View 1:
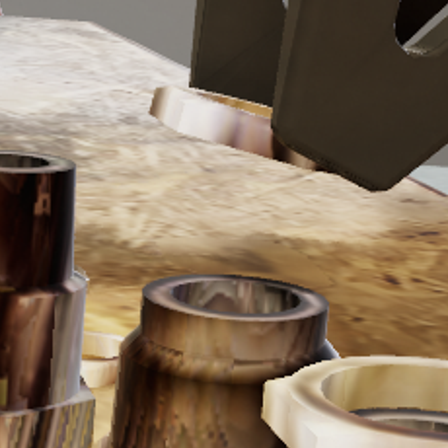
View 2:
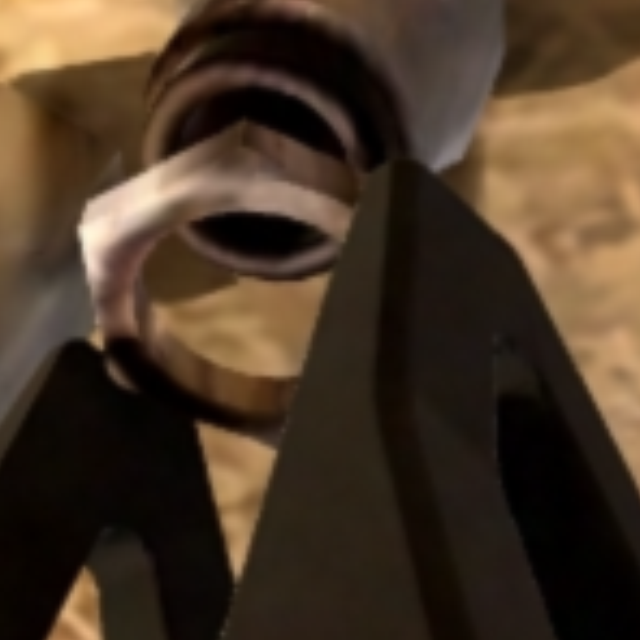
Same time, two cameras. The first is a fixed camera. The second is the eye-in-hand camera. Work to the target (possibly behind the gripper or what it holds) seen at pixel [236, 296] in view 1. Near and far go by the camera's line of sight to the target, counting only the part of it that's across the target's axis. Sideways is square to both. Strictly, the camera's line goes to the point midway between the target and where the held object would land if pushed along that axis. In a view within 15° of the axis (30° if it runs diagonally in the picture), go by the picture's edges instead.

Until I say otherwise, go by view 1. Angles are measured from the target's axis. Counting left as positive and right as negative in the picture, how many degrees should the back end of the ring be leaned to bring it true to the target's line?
10°
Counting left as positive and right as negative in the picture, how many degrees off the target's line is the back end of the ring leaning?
-10°
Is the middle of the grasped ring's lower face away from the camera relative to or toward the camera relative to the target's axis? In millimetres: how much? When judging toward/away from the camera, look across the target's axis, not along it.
Away, 4.3 mm
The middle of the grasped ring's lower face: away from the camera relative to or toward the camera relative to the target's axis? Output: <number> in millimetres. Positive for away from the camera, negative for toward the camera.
4.3
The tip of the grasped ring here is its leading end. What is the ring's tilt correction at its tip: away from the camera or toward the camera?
The tip needs 4° away from the camera.
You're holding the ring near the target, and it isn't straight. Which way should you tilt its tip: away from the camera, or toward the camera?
away
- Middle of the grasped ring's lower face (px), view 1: [267, 148]
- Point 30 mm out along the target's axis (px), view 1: [258, 32]
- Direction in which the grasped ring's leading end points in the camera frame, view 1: [-0.27, 0.96, 0.07]
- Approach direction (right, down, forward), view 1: [-0.09, 0.98, 0.15]
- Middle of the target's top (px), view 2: [264, 169]
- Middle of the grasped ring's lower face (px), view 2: [267, 281]
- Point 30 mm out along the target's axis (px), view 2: [152, 358]
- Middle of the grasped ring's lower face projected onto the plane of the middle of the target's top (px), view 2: [319, 184]
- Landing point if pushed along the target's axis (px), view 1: [254, 288]
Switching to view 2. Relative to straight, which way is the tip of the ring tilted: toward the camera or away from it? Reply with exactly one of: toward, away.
toward
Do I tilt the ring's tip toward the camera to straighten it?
No.
